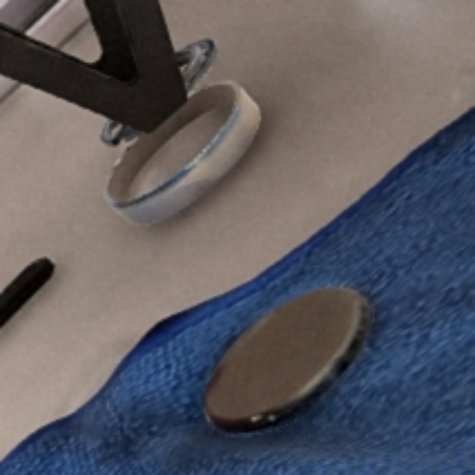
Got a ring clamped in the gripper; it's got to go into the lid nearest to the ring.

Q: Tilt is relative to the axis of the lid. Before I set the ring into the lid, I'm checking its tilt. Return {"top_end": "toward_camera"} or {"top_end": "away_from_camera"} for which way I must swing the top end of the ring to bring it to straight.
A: {"top_end": "toward_camera"}
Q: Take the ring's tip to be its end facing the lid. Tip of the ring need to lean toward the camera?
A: No
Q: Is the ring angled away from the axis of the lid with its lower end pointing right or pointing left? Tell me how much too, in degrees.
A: right, 1°
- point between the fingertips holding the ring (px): (150, 107)
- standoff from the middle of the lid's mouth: 12 mm
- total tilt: 3°
